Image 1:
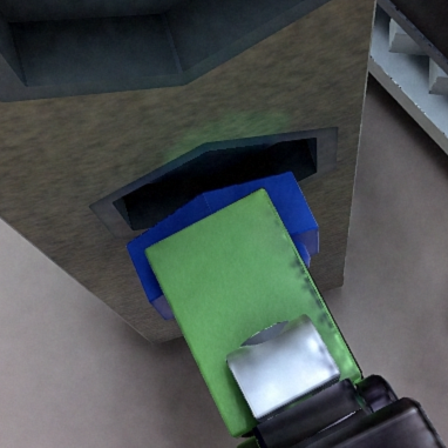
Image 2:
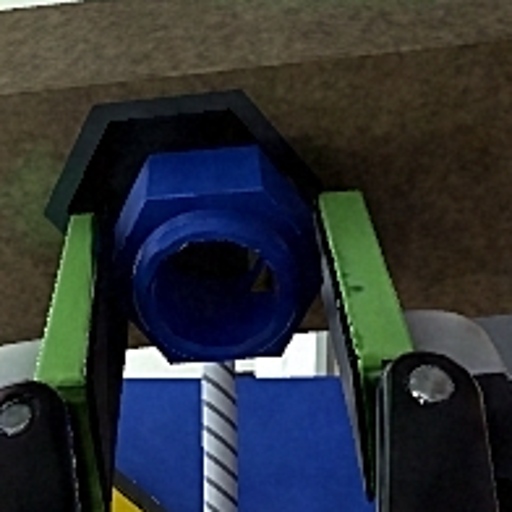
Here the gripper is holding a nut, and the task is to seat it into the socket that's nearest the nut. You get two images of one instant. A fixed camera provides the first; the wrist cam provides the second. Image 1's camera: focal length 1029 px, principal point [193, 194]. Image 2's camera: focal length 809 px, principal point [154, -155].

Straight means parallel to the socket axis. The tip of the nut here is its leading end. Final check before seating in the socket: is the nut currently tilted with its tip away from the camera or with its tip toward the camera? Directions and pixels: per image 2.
It is tilted with its tip 7° away from the camera.
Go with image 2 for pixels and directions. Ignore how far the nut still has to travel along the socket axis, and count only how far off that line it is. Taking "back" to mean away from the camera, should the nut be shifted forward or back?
forward
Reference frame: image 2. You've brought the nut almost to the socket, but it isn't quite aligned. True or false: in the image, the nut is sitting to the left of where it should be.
False
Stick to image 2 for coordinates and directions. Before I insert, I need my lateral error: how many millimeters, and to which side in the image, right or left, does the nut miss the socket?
5.4 mm, right
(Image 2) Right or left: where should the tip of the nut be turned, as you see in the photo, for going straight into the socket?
left
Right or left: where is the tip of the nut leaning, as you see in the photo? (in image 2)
right
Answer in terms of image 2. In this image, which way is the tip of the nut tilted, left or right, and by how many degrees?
Right, 2 degrees
